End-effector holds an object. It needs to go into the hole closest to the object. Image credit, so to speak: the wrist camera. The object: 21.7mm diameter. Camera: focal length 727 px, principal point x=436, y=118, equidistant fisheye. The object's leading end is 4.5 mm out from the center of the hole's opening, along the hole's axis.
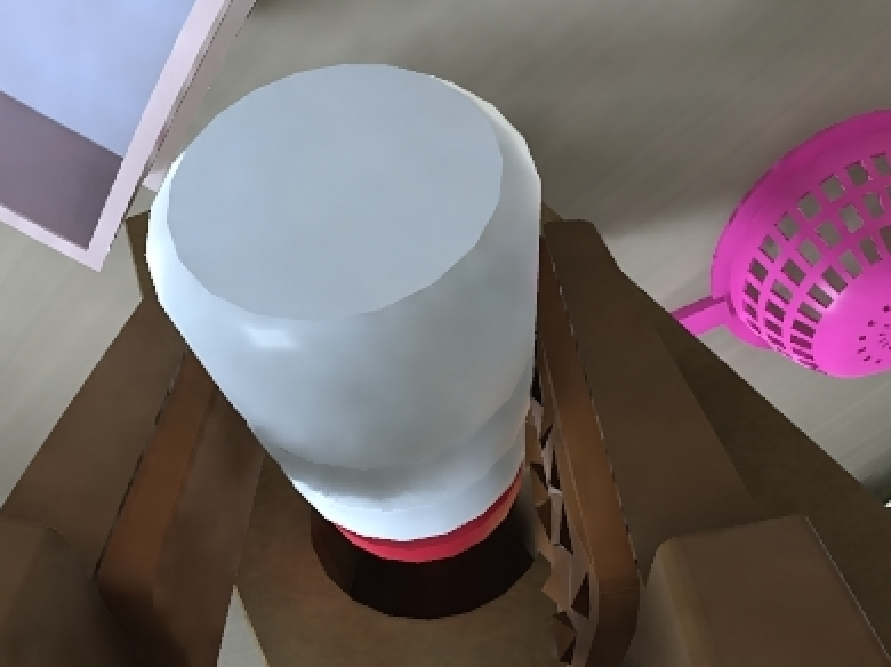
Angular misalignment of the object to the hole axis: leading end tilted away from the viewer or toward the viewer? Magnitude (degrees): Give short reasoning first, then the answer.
Leading end at x=418, y=465
30 mm back along its center line: x=370, y=314
If it were straight, that would be at x=375, y=247
The difference has a component of 58.8 px toward the viewer
At about 9.75 px/mm, that's 58.8 / 9.75 = 6.0 mm
Its back end leans asin(6.0 / 30) = 12° that way, so its leading end points away from the viewer
Answer: away, 12°
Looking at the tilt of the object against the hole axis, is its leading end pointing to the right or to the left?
right
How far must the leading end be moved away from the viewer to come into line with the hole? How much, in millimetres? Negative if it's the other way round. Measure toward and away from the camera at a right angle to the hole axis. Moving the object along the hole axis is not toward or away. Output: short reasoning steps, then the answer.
Leading end at x=418, y=465, hole at x=427, y=511
Gap along the axis ≈ 4.5 mm
Pushed straight in, it lands at x=422, y=487
Its miss has a component of 24.7 px away from the viewer
Scale that way ≈ 8.04 px/mm
Offset = 24.7 / 8.04 = 3.1 mm
Answer: -3.1
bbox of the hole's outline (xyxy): [309, 418, 546, 619]
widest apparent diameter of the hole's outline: 239 px
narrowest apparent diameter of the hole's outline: 200 px
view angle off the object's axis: 21°
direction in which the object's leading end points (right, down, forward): [0.09, 0.73, 0.68]
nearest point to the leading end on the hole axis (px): x=422, y=491
